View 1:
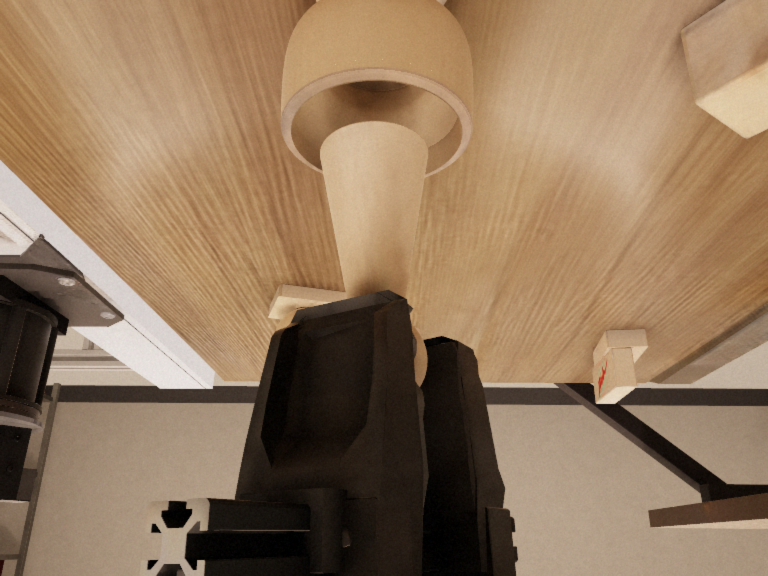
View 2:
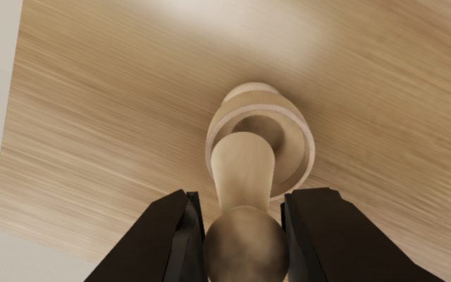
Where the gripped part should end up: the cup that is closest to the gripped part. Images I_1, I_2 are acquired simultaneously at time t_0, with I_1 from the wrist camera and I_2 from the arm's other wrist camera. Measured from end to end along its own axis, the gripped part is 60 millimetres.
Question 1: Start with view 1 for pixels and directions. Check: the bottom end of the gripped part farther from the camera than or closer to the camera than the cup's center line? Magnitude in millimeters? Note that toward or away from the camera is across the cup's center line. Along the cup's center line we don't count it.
closer, 8.2 mm
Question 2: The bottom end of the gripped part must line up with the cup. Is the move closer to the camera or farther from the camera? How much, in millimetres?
farther, 8.2 mm
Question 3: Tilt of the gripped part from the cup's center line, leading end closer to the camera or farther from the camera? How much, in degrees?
farther, 1°
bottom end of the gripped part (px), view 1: [374, 154]
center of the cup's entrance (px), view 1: [376, 136]
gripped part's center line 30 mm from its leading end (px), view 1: [375, 272]
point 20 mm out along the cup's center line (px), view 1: [375, 206]
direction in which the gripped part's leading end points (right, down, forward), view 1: [-0.02, -0.92, 0.39]
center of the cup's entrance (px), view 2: [259, 156]
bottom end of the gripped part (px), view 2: [242, 161]
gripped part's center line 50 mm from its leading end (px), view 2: [245, 253]
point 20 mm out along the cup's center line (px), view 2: [263, 180]
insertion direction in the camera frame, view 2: [0.04, -0.39, 0.92]
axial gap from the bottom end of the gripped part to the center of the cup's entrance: 10.7 mm
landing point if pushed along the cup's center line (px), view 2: [242, 150]
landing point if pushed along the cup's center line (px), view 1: [374, 116]
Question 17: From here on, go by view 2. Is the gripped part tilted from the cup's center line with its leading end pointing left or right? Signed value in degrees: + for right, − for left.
0
